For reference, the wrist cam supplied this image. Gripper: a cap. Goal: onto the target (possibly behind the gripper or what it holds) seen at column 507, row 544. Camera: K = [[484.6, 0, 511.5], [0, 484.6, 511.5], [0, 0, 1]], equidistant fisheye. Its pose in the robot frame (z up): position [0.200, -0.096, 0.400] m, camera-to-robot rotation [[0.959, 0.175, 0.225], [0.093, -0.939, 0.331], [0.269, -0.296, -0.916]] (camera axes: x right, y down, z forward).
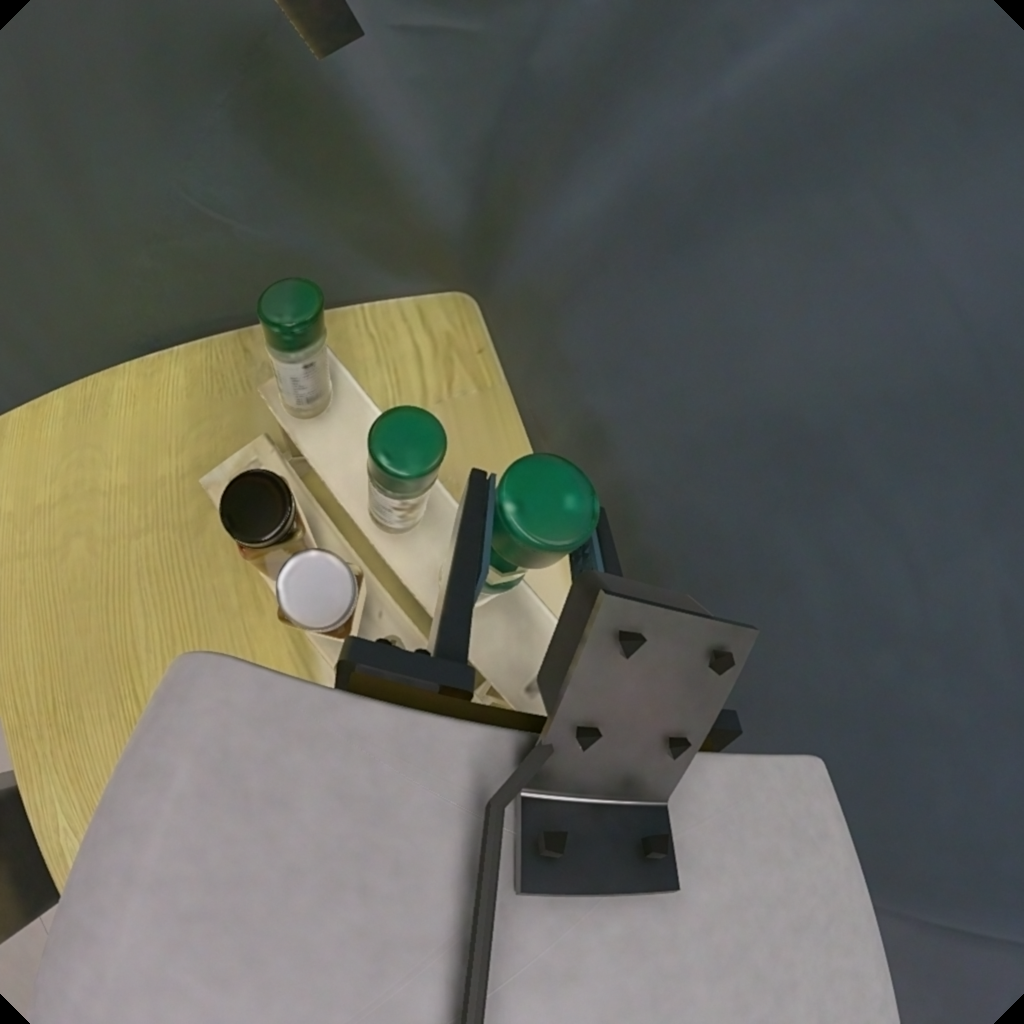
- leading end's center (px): (529, 524)
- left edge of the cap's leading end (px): (483, 519)
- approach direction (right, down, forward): [-0.27, 0.30, 0.92]
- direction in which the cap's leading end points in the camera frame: [-0.29, 0.38, 0.88]
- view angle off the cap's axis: 29°
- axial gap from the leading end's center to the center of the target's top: 3.10 cm
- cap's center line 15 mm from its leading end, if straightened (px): (543, 511)
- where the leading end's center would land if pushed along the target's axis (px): (507, 544)
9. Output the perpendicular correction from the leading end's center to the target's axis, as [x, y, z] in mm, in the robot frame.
[0.0, 0.0, 0.0]
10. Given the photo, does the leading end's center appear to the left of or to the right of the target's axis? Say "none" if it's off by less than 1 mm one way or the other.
none
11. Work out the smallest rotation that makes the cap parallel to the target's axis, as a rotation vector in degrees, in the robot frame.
[5, -1, 0]
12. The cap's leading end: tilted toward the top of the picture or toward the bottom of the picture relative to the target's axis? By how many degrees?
down, 5°
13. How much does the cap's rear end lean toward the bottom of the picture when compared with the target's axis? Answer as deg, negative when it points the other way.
-5
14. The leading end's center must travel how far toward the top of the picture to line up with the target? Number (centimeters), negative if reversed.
0.00
